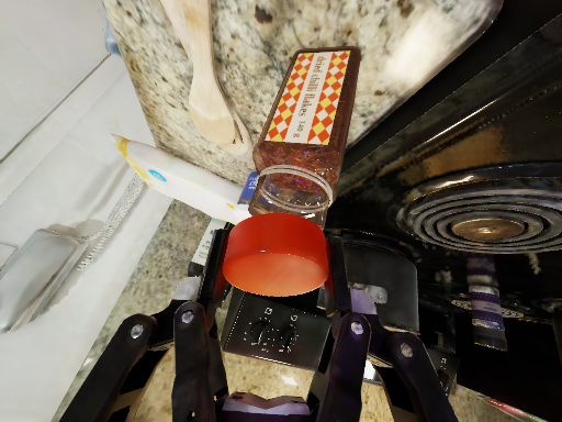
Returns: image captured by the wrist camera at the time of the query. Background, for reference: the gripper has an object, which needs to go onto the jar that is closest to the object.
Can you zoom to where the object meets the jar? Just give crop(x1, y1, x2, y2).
crop(210, 170, 360, 320)
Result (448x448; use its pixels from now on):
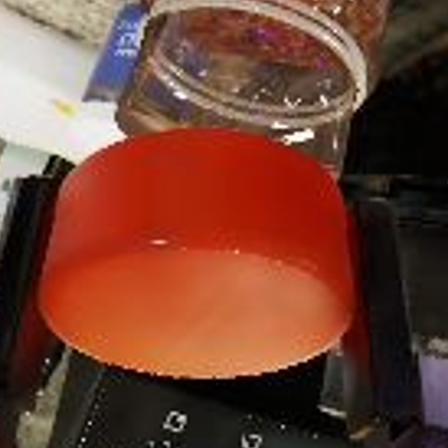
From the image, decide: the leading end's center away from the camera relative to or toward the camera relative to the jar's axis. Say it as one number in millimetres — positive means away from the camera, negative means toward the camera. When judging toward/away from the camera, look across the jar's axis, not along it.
-4.6
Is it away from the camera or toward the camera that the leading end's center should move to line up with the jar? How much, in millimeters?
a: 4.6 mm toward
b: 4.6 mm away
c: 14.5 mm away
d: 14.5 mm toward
b
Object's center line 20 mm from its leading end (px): (196, 313)
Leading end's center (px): (200, 217)
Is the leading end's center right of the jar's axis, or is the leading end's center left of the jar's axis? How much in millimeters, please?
Left, 1.0 mm
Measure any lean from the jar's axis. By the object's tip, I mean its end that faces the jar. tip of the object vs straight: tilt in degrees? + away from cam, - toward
+21°
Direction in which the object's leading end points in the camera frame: [0.03, -0.74, 0.68]
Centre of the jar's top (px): (224, 153)
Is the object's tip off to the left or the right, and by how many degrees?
The left, 12°
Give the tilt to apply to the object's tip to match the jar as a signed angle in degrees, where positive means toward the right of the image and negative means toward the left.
+12°
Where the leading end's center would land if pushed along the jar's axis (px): (222, 145)
